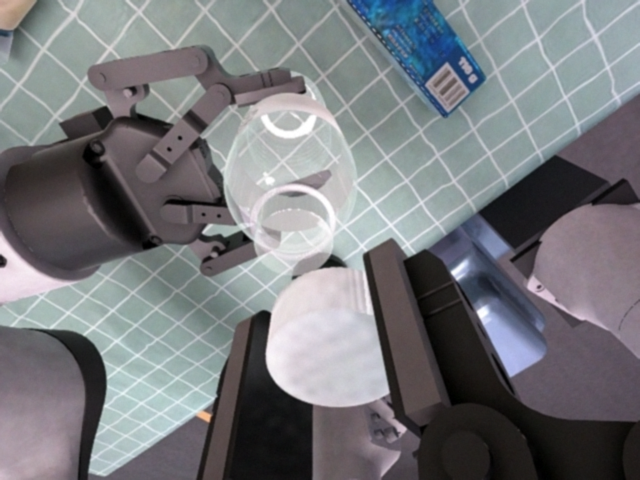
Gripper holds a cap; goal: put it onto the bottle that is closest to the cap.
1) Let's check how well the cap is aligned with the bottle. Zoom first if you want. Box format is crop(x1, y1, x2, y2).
crop(200, 120, 460, 380)
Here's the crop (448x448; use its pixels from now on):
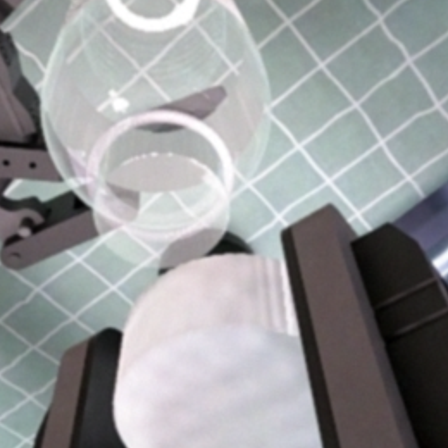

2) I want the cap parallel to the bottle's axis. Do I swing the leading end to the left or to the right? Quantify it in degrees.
5° left

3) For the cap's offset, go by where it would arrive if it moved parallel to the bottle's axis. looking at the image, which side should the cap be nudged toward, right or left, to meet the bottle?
left

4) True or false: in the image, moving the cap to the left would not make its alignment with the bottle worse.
True

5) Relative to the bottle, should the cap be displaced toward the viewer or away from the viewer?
Away from the viewer

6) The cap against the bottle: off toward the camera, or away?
toward the camera

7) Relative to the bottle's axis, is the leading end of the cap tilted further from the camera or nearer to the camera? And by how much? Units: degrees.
1° nearer
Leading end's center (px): (235,340)
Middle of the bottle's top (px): (162,214)
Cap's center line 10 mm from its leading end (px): (237,399)
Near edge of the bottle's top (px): (154,152)
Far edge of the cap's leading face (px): (239,413)
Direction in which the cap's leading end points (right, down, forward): [0.02, -0.55, 0.84]
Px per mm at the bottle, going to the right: 5.2
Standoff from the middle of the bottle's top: 38 mm
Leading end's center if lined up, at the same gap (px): (166,361)
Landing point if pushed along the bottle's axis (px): (212,197)
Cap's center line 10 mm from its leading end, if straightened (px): (245,398)
